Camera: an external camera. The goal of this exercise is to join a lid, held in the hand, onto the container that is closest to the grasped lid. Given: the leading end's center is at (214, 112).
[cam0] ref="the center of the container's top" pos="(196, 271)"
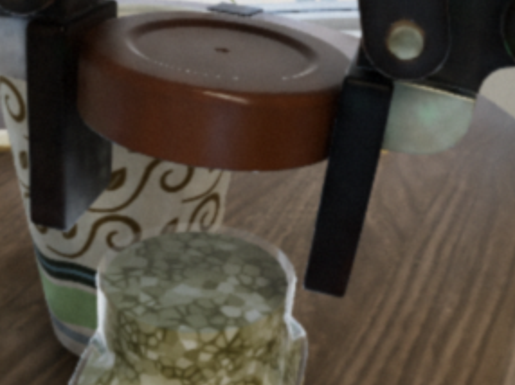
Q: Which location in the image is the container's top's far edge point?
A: (199, 221)

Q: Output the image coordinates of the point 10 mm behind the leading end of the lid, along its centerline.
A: (221, 55)

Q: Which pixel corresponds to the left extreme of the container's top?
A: (97, 267)

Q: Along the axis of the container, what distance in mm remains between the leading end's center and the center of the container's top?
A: 31.1 mm

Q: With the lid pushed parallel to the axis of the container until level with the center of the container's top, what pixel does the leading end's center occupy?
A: (207, 269)

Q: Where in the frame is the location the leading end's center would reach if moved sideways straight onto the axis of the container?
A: (201, 113)

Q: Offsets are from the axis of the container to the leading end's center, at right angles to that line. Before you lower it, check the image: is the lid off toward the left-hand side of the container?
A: No

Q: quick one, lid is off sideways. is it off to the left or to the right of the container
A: to the right

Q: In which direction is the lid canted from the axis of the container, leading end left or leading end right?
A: Left

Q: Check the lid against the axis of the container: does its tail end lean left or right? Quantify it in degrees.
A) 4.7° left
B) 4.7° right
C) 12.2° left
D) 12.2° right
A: B
